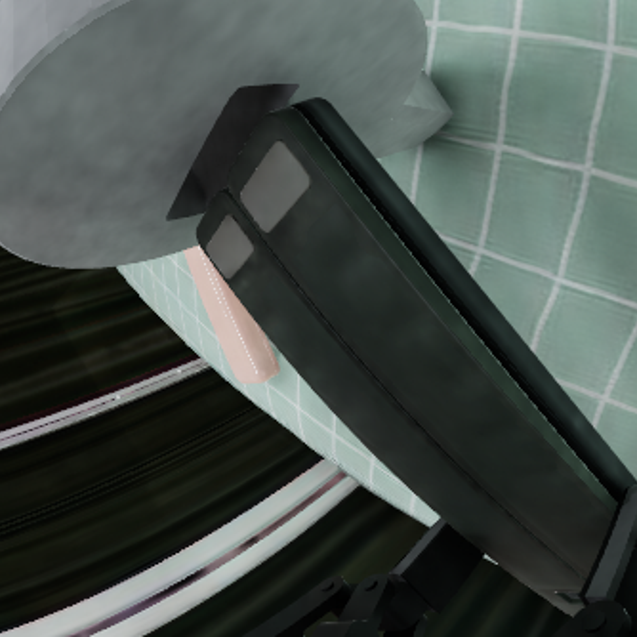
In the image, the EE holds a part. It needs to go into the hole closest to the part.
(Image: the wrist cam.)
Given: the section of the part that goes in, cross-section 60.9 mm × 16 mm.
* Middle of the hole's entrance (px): (219, 162)
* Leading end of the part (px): (243, 171)
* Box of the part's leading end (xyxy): [192, 91, 315, 233]
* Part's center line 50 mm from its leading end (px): (365, 329)
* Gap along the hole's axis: 6.8 mm
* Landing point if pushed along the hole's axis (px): (233, 150)
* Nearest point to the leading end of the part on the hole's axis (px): (229, 184)
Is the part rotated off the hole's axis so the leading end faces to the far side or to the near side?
Near side
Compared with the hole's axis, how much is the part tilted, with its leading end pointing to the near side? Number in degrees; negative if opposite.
+6
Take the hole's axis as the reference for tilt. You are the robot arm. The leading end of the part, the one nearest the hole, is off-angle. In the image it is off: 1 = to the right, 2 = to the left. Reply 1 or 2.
2
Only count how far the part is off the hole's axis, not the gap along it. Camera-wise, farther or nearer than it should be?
Nearer
